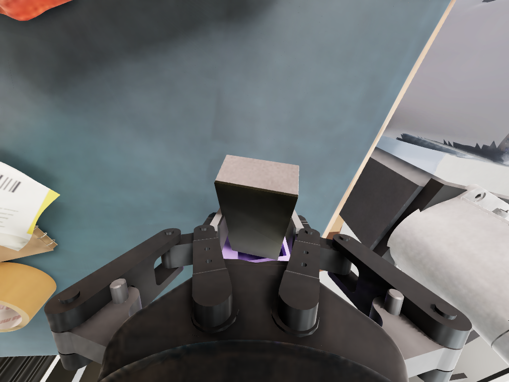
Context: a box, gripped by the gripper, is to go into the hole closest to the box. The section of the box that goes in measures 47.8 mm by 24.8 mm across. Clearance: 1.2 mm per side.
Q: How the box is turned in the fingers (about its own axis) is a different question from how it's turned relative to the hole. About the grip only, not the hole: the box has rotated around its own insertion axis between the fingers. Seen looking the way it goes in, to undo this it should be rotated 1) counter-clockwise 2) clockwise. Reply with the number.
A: 1
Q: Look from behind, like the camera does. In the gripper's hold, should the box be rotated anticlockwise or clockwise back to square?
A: It should be rotated anticlockwise by 10 degrees.
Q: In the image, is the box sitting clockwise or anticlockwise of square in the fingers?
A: clockwise
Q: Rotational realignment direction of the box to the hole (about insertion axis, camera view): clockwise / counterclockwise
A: counterclockwise
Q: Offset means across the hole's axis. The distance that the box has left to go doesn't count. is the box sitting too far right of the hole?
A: no
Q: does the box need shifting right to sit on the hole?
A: yes
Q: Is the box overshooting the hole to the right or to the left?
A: left
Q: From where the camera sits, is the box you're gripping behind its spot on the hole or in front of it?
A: Behind
